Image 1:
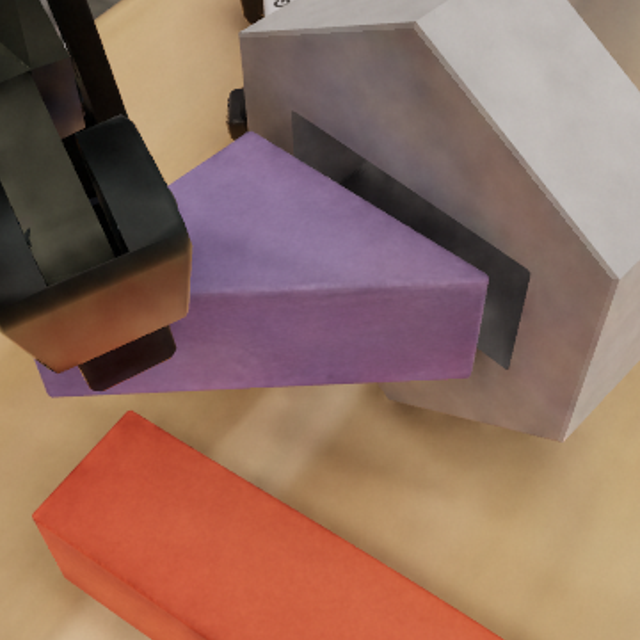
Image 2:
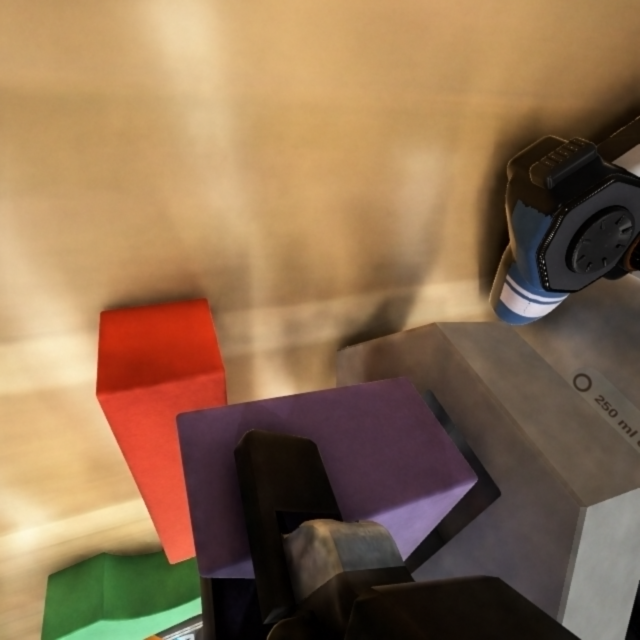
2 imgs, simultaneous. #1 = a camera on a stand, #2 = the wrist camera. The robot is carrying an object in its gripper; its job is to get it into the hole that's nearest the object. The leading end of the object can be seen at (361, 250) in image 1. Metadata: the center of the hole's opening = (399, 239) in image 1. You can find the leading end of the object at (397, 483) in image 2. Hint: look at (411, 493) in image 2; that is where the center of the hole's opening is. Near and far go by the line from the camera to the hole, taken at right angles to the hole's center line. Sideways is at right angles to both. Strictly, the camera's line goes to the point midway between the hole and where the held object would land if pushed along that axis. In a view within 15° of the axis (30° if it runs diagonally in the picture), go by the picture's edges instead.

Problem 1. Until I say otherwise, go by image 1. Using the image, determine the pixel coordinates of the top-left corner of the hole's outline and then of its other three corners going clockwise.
(291, 108), (531, 271), (508, 371), (296, 214)
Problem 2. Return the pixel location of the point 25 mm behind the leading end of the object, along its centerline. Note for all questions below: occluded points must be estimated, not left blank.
(293, 308)
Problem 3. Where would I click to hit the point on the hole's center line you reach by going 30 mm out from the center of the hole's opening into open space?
(313, 307)
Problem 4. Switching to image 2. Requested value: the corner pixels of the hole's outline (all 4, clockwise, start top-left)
(428, 387), (502, 494), (395, 588), (355, 493)
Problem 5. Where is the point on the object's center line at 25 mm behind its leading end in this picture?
(336, 502)
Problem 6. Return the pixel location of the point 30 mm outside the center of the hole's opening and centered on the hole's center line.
(341, 512)
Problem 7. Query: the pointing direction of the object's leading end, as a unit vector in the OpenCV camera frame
[0.90, -0.07, 0.43]
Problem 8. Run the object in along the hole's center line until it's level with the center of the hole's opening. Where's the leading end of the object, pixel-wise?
(414, 479)
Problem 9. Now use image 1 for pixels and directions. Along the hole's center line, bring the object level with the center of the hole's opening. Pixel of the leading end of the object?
(381, 233)
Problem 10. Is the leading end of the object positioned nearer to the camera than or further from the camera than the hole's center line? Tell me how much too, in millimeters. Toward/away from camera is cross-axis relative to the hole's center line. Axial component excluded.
5.0 mm further
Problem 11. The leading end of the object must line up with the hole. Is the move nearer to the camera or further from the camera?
Nearer
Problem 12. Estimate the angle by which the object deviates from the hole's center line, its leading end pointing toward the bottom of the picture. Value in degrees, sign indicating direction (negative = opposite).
-2.1
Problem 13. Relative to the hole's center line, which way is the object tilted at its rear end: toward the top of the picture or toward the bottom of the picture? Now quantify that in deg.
2.1 degrees down
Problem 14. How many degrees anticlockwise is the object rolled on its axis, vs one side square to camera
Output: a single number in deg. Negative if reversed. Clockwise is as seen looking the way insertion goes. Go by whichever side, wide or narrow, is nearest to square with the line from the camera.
+29.5
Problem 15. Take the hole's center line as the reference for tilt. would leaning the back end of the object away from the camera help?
yes
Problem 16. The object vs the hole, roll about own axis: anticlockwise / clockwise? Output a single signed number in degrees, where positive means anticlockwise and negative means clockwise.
+0.8
